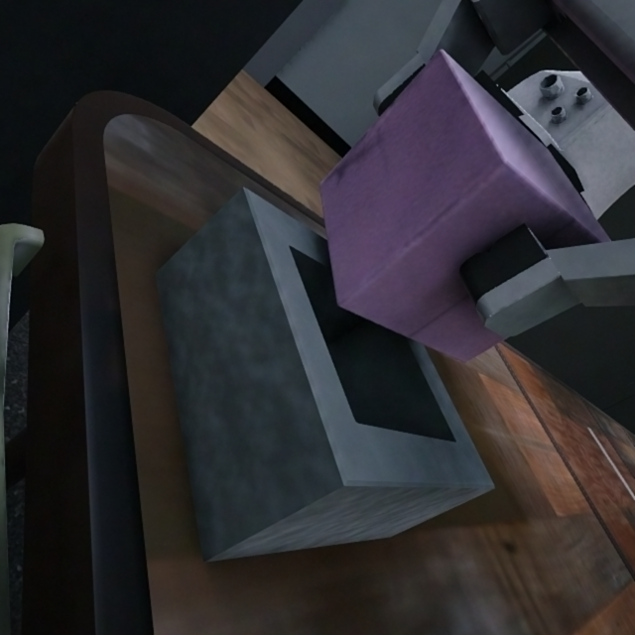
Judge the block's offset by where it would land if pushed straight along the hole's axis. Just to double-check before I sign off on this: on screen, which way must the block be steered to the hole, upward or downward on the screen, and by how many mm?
Downward, 14.9 mm

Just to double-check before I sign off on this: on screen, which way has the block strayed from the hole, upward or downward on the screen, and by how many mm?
Upward, 14.9 mm

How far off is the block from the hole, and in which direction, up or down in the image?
14.9 mm up

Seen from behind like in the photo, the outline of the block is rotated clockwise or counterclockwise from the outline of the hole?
clockwise

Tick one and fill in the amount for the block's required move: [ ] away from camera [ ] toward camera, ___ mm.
Toward camera, 20.9 mm

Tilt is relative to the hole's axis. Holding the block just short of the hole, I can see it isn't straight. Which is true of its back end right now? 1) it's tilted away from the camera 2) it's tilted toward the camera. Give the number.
2

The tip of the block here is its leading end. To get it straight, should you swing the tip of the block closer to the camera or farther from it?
closer

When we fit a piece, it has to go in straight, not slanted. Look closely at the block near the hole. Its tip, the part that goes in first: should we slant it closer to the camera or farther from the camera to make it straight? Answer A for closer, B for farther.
A

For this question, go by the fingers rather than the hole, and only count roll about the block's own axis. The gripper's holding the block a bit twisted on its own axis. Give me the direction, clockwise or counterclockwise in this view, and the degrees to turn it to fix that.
Counterclockwise, 12°
